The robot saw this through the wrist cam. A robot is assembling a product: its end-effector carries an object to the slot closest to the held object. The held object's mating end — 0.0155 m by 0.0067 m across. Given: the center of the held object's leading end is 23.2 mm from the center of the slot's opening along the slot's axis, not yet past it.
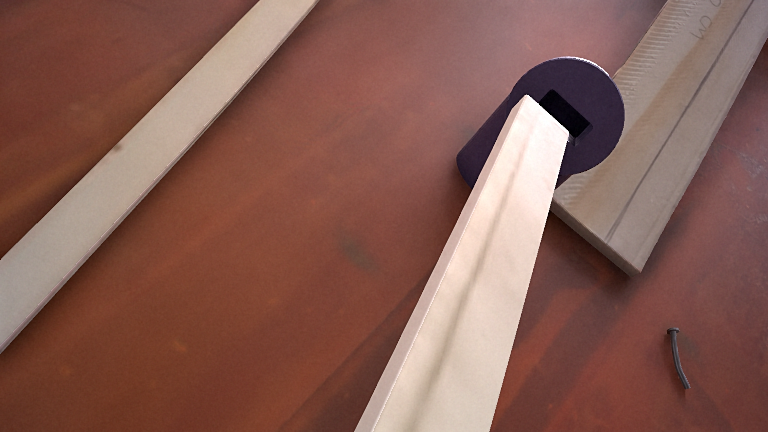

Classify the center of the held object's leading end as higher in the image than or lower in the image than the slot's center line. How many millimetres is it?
1.2 mm higher

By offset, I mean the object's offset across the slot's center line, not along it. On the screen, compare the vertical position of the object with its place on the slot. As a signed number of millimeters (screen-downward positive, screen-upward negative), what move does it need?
+1.2 mm

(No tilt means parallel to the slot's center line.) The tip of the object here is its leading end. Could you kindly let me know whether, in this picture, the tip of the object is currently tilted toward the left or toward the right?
The tip is tilted toward the right.

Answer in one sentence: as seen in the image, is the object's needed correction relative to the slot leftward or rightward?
Its needed correction is rightward.

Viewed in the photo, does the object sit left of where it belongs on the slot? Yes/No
Yes

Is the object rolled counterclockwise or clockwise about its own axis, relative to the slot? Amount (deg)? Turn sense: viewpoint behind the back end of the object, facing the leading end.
1° clockwise

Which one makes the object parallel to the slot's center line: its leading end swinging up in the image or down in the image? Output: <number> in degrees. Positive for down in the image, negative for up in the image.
+12

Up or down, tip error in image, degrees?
Up 12°
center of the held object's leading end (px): (540, 120)
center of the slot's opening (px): (563, 117)
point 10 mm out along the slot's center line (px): (562, 121)
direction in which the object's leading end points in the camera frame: [0.29, -0.40, 0.87]
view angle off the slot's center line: 5°
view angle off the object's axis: 18°
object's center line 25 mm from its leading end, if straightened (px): (535, 131)
